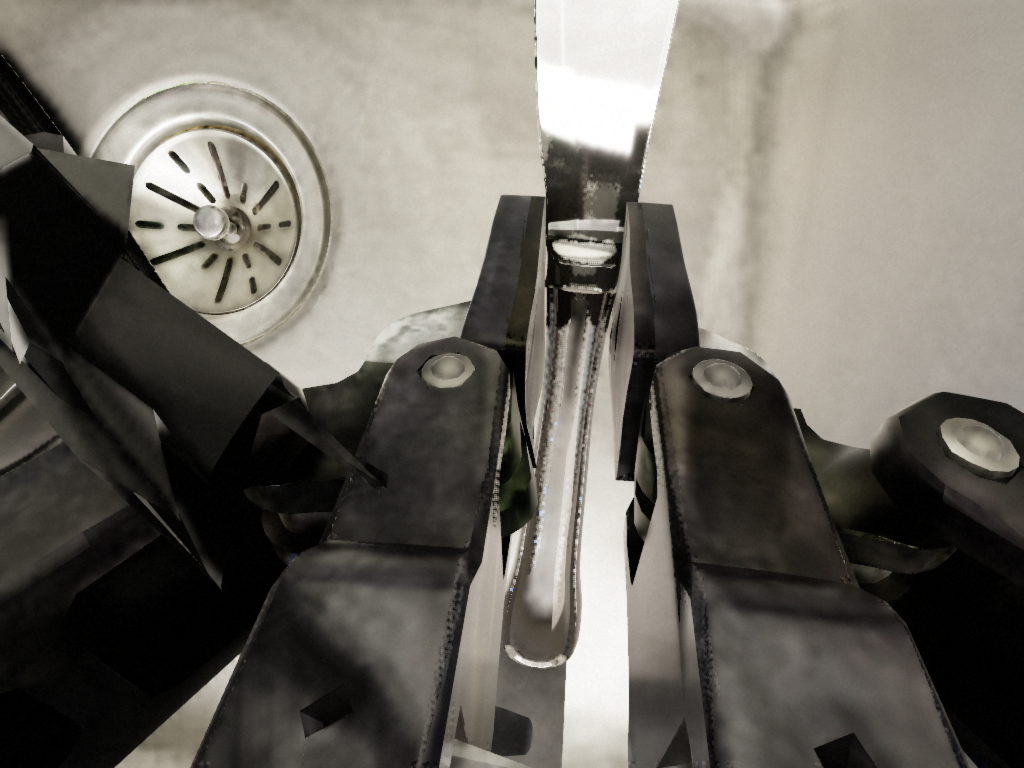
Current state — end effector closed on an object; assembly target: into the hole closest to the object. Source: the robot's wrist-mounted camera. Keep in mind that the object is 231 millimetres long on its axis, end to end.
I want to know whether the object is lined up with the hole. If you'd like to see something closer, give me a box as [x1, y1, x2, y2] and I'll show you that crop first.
[330, 398, 700, 768]
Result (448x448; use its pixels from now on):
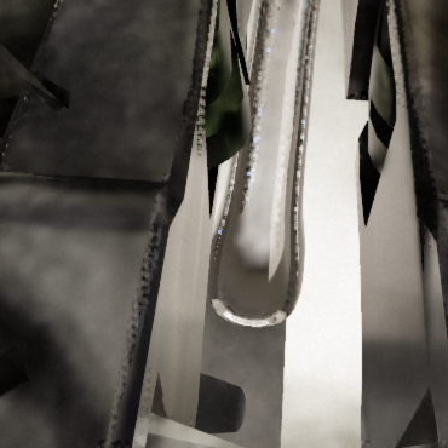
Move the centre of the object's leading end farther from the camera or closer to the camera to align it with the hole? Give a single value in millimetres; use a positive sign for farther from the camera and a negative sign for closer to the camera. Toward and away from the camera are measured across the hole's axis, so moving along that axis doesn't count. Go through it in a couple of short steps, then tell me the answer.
Leading end at (248,312), hole at (192,401)
Gap along the axis ≈ 20.3 mm
Pushed straight in, it lands at (241,362)
Its miss has a component of 45.7 px farther from the camera
Scale that way ≈ 4.37 px/mm
Offset = 45.7 / 4.37 = 10.5 mm
Answer: -10.5
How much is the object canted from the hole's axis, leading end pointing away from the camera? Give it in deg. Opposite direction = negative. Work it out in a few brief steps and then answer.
Leading end at (248,312)
50 mm back along its center line: (268,158)
If it were straight, that would be at (270,153)
The difference has a component of 4.6 px closer to the camera
At about 4.0 px/mm, that's 4.6 / 4.0 = 1.2 mm
Its rear end leans asin(1.2 / 50) = 1° that way, so its leading end points farther from the camera
Answer: 1
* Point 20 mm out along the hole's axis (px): (195,352)
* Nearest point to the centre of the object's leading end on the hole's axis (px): (195,352)
